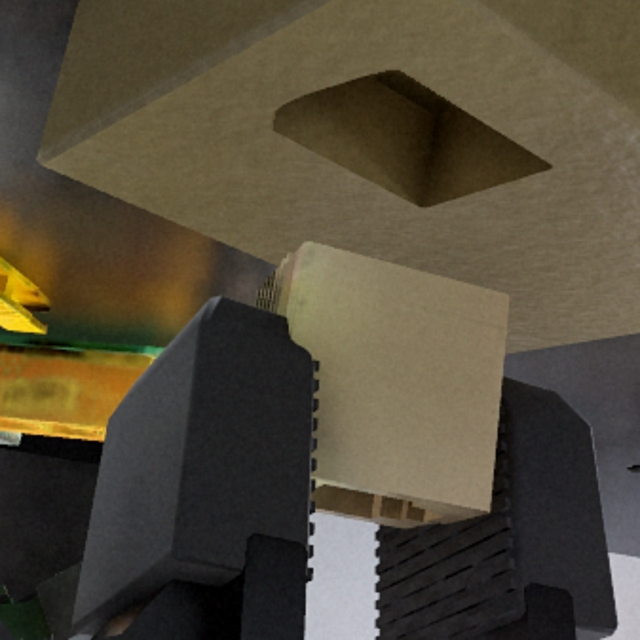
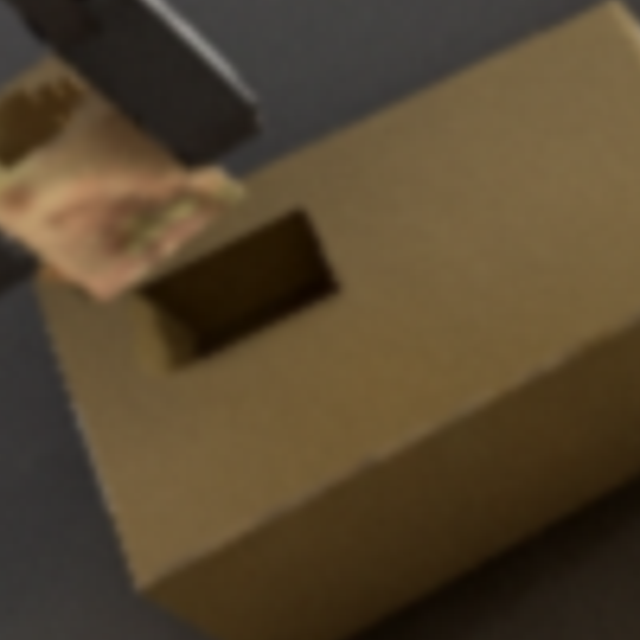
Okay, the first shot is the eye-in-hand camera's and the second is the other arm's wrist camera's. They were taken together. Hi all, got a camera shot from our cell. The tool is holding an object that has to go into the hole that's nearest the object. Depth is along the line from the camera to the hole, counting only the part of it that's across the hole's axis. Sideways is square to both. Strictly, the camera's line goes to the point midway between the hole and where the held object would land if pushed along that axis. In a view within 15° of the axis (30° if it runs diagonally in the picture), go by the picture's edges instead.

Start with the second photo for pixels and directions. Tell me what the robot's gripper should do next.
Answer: Roll the object 21.4° clockwise, as seen from its back end. Then push it straight in.
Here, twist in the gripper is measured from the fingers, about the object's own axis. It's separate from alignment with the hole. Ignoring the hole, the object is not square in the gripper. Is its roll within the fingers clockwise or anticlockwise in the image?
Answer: Anticlockwise
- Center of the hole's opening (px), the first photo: x=404, y=143
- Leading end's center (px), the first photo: x=375, y=295
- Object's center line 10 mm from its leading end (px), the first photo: x=358, y=423
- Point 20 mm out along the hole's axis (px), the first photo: x=368, y=385
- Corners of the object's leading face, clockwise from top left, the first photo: x=299, y=238, x=512, y=295, x=438, y=341, x=250, y=295
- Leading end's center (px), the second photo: x=136, y=226
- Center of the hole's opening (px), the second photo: x=228, y=294
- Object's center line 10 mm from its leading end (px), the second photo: x=60, y=166
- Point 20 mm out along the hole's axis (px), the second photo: x=86, y=181
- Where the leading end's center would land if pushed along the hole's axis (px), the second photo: x=225, y=297
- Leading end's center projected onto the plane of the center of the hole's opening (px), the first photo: x=398, y=143
